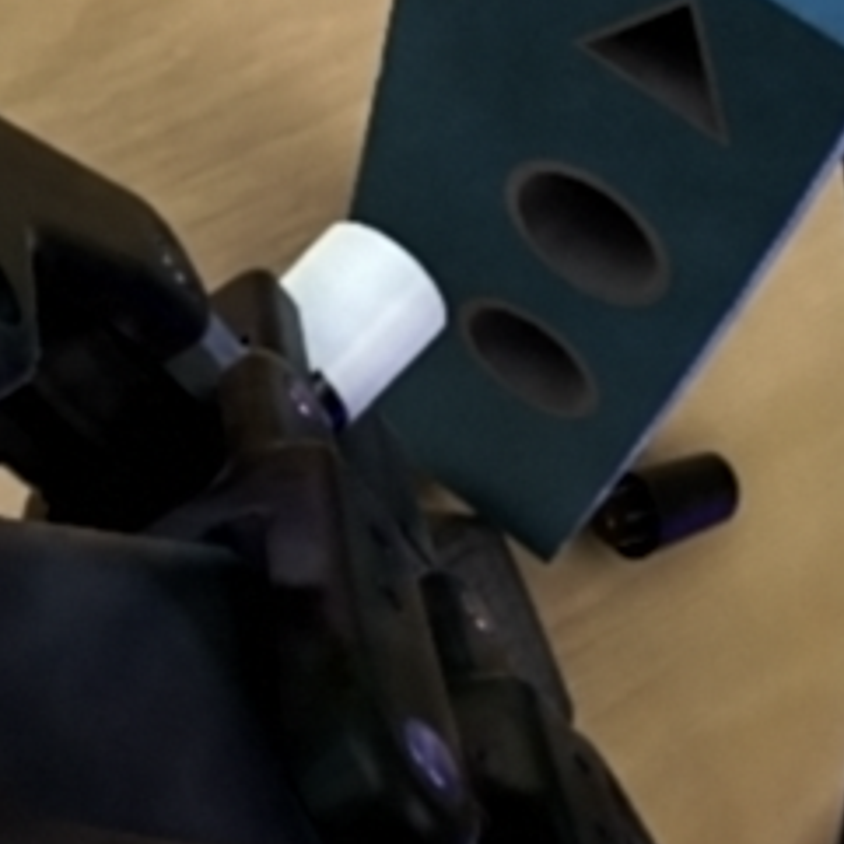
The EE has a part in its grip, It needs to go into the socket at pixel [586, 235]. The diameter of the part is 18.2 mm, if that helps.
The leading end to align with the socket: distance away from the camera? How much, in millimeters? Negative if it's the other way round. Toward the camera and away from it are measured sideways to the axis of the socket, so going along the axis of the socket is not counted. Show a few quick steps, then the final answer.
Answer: Leading end at (388, 276), socket at (586, 235)
Gap along the axis ≈ 12.6 mm
Pushed straight in, it lands at (451, 210)
Its miss has a component of 69.4 px further from the camera
Scale that way ≈ 4.06 px/mm
Offset = 69.4 / 4.06 = 17.1 mm
Answer: -17.1

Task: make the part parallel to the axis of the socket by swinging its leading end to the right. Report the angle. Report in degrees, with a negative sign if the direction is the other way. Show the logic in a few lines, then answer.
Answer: Leading end at (388, 276)
10 mm back along its center line: (334, 331)
If it were straight, that would be at (335, 330)
The difference has a component of 0.0 px to the right
At about 8.34 px/mm, that's 0.0 / 8.34 = 0.0 mm
Its tail end leans asin(0.0 / 10) = 0° that way
Answer: 0

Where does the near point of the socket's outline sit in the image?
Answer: (618, 202)

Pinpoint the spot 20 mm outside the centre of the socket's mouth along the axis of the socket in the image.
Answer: (483, 354)

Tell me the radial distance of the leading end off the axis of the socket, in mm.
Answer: 22.3 mm
